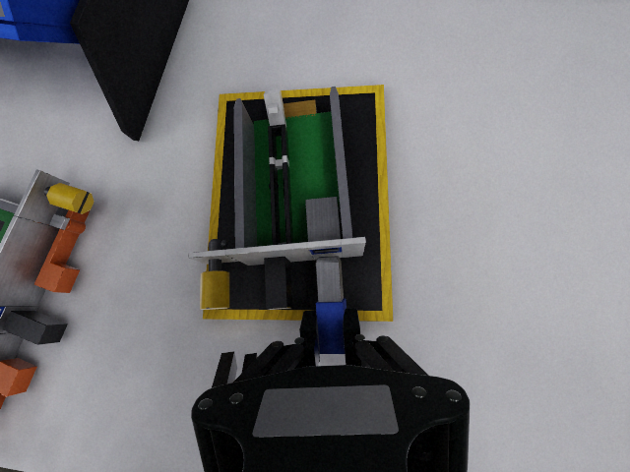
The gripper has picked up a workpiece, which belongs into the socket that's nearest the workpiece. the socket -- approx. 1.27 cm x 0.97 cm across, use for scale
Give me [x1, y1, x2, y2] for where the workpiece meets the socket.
[260, 220, 400, 360]
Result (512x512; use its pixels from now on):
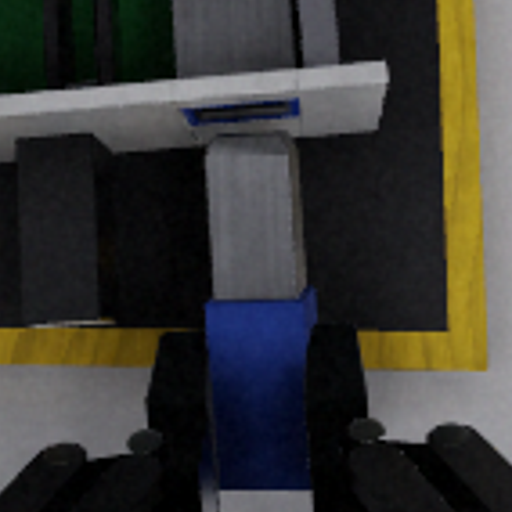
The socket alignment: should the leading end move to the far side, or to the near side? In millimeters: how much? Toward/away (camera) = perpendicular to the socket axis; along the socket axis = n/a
Unclear from this view: probably between 4.0 mm to the near side and 8.0 mm to the far side. A closer look or another angle would help.
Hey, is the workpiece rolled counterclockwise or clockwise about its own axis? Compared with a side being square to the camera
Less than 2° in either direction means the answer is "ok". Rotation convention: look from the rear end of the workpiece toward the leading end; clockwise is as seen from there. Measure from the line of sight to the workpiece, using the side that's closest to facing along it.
counterclockwise
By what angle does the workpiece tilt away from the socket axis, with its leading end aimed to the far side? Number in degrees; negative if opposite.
-13
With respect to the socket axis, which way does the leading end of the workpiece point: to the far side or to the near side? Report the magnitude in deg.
near side, 13°
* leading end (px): (250, 133)
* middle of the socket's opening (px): (241, 113)
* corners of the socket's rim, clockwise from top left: (192, 110), (286, 101), (288, 115), (199, 123)
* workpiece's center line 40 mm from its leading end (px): (269, 413)
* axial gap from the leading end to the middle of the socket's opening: 3.7 mm
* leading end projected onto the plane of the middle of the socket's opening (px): (248, 108)
